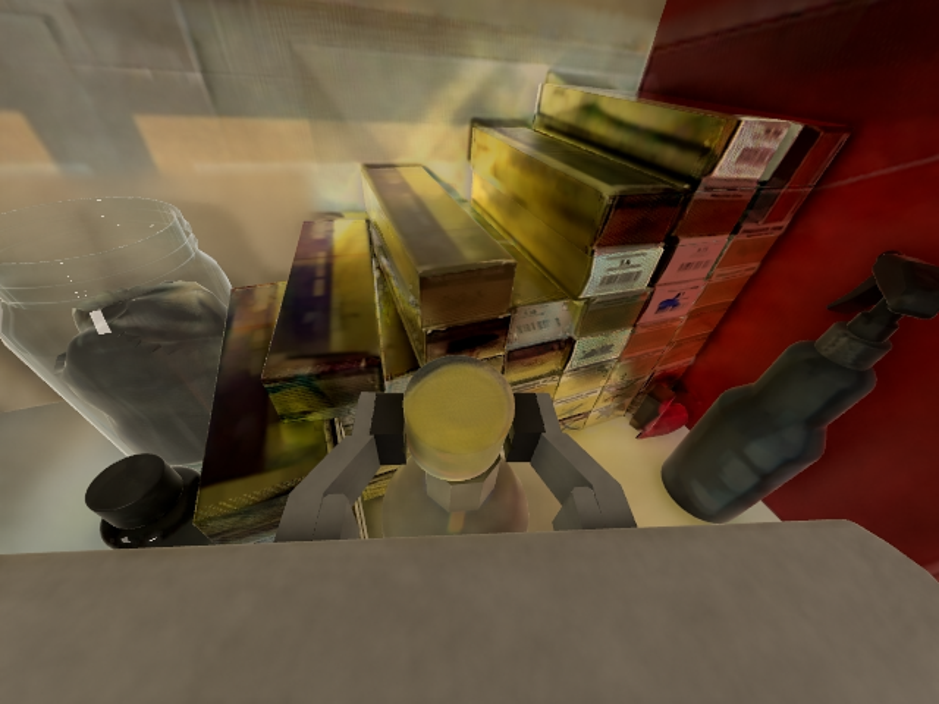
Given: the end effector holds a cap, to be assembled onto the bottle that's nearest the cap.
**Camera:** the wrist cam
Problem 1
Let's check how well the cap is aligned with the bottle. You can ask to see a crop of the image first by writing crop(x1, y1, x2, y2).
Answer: crop(360, 360, 550, 550)
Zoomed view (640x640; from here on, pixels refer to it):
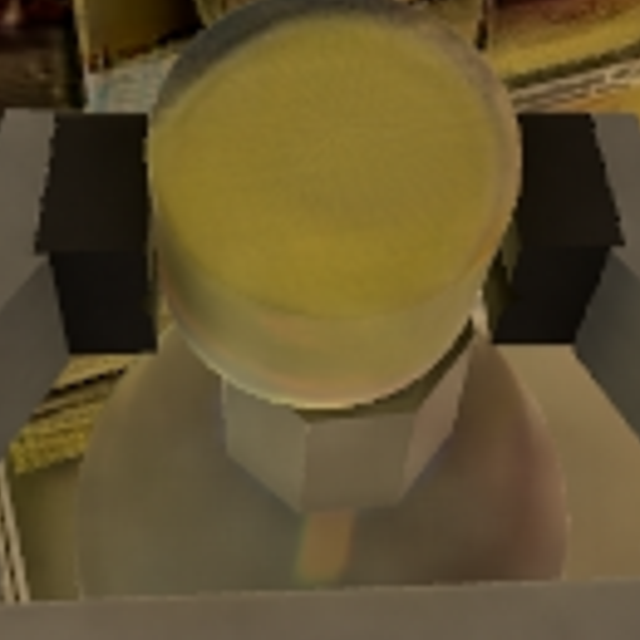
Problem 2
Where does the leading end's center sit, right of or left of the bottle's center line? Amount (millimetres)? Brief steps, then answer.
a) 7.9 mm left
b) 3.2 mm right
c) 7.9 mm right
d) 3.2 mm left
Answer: Leading end at (320, 248), bottle at (345, 301)
Gap along the axis ≈ 5.7 mm
Pushed straight on, it lands at (318, 279)
Its miss has a component of 29.6 px left
Scale that way ≈ 9.26 px/mm
Offset = 29.6 / 9.26 = 3.2 mm
So: d
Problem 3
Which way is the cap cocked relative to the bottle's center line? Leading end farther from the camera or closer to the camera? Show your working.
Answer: Leading end at (320, 248)
20 mm back along its center line: (333, 156)
If it were straight, that would be at (330, 123)
The difference has a component of 30.1 px closer to the camera
At about 8.33 px/mm, that's 30.1 / 8.33 = 3.6 mm
Its rear end leans asin(3.6 / 20) = 10° that way, so its leading end points farther from the camera
So: Farther
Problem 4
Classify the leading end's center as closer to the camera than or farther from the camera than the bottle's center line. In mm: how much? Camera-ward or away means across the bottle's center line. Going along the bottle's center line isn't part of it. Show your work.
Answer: Leading end at (320, 248), bottle at (345, 301)
Gap along the axis ≈ 5.7 mm
Pushed straight on, it lands at (318, 279)
Its miss has a component of 19.1 px farther from the camera
Scale that way ≈ 8.06 px/mm
Offset = 19.1 / 8.06 = 2.4 mm
So: 2.4 mm farther
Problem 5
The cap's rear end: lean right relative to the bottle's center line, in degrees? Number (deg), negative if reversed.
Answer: +2
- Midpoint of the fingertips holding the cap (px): (323, 138)
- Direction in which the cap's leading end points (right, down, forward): [-0.09, 0.61, 0.79]
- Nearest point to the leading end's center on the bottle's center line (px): (349, 270)
